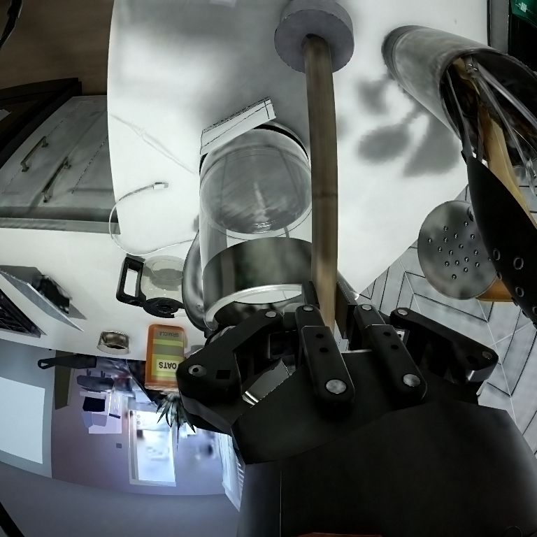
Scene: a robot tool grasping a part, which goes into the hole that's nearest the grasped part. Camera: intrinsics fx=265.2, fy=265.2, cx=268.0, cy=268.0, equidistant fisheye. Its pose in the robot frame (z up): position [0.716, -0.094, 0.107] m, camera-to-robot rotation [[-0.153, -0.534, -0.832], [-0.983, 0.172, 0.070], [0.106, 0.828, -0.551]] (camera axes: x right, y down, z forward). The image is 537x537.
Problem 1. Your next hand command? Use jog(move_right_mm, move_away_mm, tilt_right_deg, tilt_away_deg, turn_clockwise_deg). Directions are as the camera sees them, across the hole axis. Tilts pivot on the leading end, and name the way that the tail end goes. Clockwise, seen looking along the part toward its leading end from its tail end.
jog(-1.9, 2.6, -11, -18, 0)
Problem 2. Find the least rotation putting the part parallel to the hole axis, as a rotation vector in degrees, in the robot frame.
[-5, 18, -8]
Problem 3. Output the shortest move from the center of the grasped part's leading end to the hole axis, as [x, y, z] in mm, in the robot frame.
[-1.9, 2.2, -1.3]
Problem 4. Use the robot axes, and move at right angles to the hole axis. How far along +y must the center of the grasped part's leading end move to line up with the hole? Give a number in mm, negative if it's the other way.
+2
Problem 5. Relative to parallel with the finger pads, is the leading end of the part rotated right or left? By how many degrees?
Right, 1 degree
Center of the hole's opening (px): [313, 44]
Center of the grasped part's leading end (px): [316, 43]
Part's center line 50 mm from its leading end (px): [319, 85]
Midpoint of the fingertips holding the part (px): [321, 294]
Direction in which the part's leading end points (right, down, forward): [0.03, -1.00, -0.02]
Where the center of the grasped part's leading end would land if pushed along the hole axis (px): [316, 42]
